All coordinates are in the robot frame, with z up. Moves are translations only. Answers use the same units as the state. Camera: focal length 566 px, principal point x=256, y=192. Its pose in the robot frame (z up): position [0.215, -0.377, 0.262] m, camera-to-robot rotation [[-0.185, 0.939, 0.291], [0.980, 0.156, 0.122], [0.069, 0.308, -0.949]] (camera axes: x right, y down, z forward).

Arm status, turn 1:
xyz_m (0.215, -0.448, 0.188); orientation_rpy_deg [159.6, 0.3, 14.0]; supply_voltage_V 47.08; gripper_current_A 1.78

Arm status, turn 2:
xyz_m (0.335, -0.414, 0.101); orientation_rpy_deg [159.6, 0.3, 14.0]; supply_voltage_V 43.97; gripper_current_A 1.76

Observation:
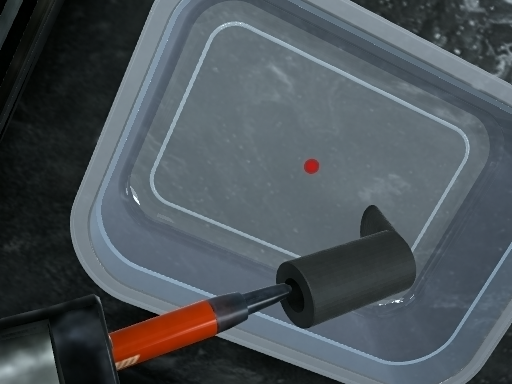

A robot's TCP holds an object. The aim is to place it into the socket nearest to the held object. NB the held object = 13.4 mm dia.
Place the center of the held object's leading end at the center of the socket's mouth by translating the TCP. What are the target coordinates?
(0.339, -0.412, 0.099)
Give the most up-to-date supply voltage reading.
43.97 V
